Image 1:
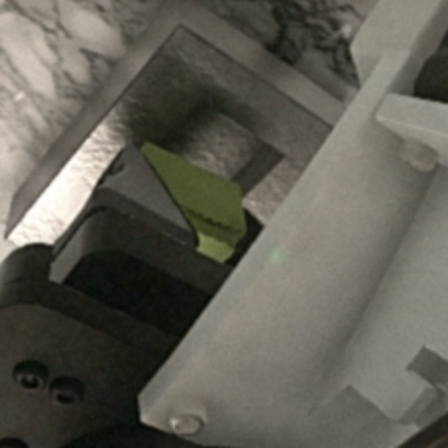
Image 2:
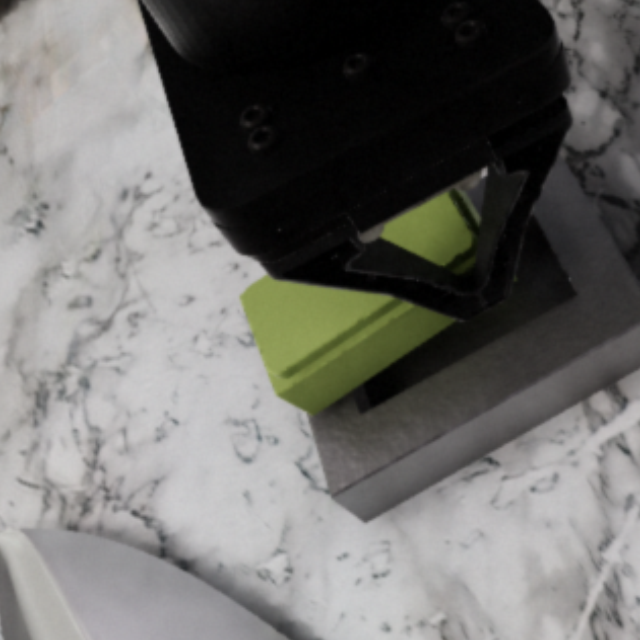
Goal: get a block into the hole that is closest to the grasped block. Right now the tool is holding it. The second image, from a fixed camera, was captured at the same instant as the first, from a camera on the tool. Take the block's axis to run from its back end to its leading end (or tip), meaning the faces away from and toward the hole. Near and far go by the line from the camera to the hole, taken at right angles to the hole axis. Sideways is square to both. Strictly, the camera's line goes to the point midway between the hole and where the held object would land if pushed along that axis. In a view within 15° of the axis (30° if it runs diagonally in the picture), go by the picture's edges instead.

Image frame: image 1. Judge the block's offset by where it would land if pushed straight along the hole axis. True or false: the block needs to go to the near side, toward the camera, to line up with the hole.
True

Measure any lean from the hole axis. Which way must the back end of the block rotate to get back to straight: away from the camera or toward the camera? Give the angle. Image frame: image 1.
Toward the camera, 6.2°

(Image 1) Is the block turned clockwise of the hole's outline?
No.

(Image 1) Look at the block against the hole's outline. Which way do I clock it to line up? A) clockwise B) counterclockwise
A

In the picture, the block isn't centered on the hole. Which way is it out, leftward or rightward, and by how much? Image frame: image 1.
Leftward, 12.4 mm
